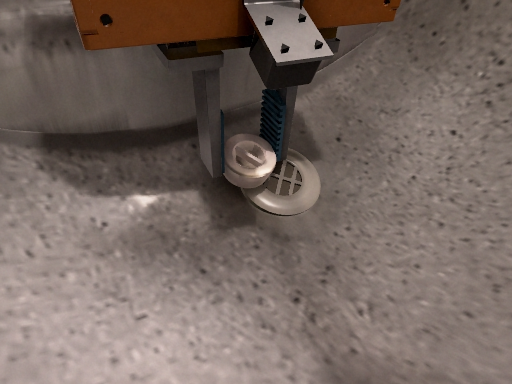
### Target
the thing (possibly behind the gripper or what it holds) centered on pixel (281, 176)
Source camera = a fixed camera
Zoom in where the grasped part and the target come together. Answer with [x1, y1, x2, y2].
[110, 20, 370, 280]
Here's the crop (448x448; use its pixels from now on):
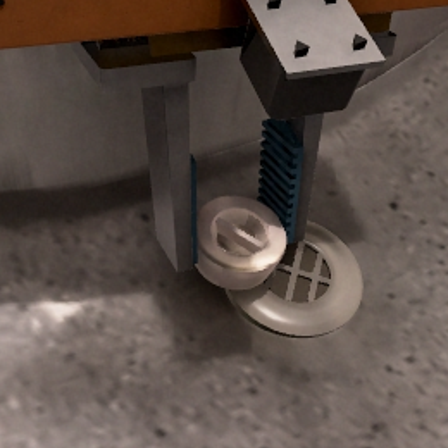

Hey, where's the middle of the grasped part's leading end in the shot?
[232, 256]

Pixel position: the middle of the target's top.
[295, 269]

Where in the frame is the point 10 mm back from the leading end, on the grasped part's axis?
[237, 241]

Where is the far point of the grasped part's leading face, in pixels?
[245, 227]

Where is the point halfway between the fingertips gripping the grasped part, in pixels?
[230, 237]

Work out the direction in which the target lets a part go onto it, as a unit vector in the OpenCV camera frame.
[-0.20, 0.53, 0.83]

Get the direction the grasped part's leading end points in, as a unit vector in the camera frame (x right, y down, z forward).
[-0.20, 0.51, 0.84]

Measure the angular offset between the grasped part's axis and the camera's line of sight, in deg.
36

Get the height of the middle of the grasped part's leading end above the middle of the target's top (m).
0.0014

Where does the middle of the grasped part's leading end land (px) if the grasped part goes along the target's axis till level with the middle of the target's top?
[232, 258]

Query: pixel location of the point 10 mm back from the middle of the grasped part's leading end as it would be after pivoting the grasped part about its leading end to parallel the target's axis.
[237, 241]

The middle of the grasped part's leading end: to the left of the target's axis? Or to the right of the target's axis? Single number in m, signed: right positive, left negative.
-0.0250
